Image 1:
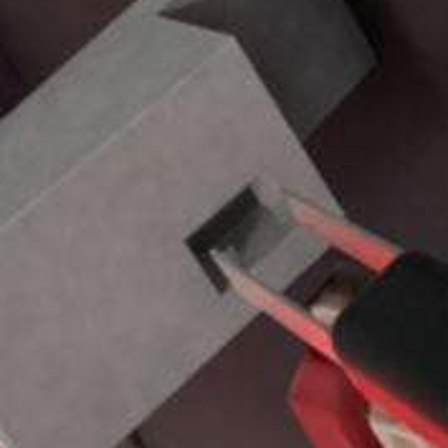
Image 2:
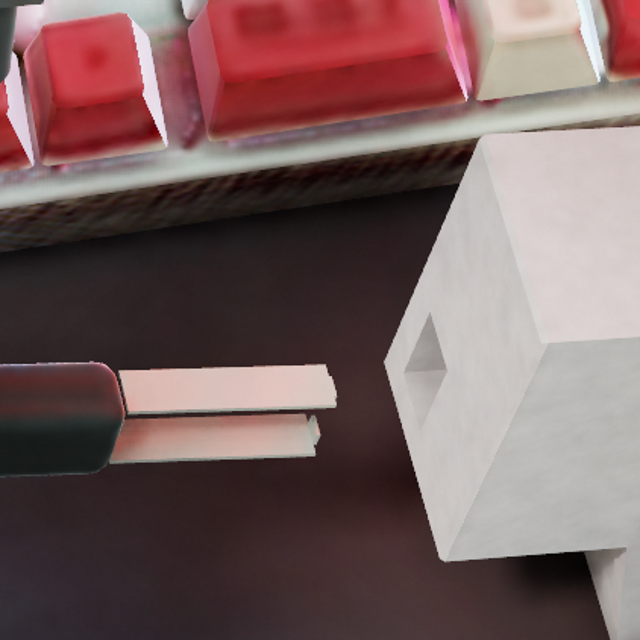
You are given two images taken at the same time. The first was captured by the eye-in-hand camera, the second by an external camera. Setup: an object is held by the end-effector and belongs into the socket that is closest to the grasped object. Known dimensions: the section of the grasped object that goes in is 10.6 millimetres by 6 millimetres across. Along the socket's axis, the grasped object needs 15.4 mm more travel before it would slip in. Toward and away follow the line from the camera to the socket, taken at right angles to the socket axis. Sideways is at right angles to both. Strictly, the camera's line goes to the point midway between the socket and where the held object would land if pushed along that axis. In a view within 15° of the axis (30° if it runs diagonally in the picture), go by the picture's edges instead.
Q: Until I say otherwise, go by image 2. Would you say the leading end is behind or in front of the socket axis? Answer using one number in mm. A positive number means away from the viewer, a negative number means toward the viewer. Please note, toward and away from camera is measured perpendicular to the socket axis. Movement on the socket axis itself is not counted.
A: -6

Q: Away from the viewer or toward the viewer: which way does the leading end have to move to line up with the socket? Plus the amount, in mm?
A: Away, 6 mm

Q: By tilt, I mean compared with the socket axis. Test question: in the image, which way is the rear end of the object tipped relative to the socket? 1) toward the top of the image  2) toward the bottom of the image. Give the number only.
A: 1

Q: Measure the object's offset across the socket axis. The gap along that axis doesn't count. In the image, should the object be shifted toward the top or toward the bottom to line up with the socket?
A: Toward the top
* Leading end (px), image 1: (257, 237)
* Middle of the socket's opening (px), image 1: (243, 231)
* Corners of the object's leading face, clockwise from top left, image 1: (207, 250), (278, 184), (305, 223), (236, 290)
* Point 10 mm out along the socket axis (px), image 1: (282, 251)
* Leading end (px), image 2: (324, 410)
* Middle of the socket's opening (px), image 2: (425, 371)
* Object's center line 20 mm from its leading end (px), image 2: (166, 415)
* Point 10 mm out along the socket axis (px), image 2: (348, 376)
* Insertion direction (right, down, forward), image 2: [0.96, -0.07, 0.28]
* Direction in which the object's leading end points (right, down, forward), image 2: [0.96, -0.03, 0.29]
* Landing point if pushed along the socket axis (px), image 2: (443, 402)
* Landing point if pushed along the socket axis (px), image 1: (198, 206)

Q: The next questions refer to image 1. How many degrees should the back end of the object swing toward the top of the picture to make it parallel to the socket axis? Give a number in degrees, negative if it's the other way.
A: 2
